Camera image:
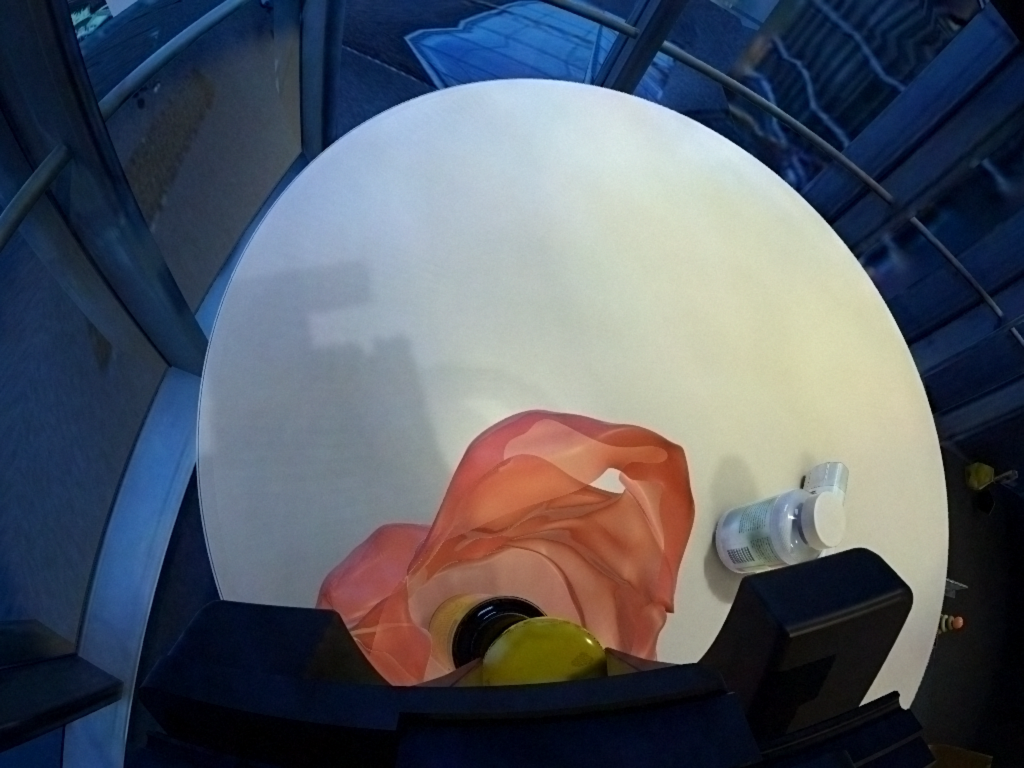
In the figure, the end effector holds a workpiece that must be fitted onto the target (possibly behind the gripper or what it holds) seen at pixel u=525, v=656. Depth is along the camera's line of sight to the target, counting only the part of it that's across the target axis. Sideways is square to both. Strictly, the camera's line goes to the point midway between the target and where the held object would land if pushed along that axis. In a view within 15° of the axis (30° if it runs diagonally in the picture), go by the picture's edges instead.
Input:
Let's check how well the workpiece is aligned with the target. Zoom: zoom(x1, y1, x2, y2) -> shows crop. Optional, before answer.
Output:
zoom(350, 498, 620, 768)
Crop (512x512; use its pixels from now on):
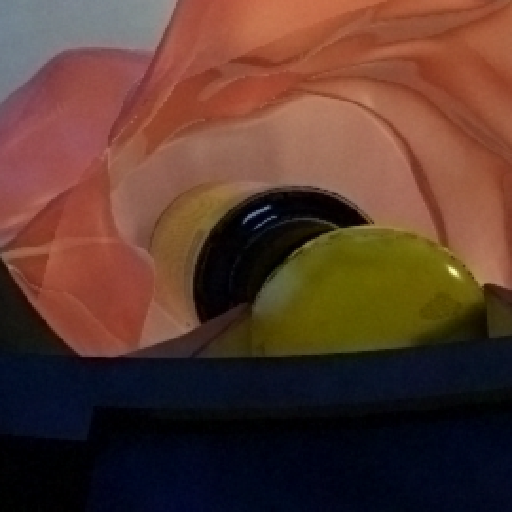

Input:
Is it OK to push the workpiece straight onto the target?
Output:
No. Swing the workpiece's rear end 10 deg up in the image and 18 deg farther from the camera, pivoting on its leading end. Shift the workpiece 3.3 mm up in the image and 5.5 mm farther from the camera. Then push it straight on.
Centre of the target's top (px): (332, 300)
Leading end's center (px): (370, 333)
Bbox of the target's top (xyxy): [260, 229, 401, 369]
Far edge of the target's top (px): (395, 325)
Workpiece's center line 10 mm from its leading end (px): (371, 345)
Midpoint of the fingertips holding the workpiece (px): (362, 314)
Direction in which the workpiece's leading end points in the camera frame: [0.05, 0.37, 0.93]
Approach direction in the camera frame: [-0.31, 0.39, 0.87]
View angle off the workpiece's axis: 12 deg
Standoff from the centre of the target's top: 37.7 mm
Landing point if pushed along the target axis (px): (303, 304)
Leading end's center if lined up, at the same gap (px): (403, 326)
